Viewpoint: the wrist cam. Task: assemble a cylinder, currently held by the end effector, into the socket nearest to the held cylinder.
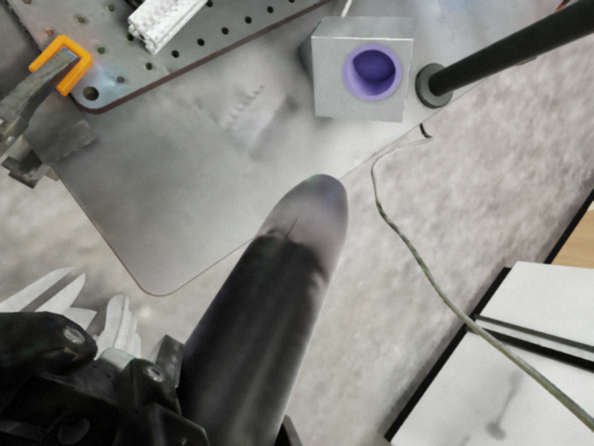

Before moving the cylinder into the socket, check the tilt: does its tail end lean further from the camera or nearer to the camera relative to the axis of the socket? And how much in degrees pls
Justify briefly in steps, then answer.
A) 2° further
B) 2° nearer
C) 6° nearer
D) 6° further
If it were straight, the cylinder would be seen about 44° from end-on
It's seen about 38° from end-on
Its tail end leans 44 - 38 = 6° nearer to the camera, so its leading end points further from the camera
Answer: C
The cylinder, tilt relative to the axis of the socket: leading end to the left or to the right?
right
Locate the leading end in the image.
(325, 192)
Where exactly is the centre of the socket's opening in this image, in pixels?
(371, 73)
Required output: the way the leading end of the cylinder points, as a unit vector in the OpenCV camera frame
[0.33, -0.61, 0.72]
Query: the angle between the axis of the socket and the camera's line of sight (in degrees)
26°
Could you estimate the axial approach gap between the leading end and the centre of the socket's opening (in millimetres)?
146.2 mm
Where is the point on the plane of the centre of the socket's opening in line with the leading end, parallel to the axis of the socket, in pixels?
(368, 72)
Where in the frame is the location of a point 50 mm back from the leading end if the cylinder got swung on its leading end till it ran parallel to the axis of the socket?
(299, 264)
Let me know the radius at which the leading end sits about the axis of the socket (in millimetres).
2.9 mm
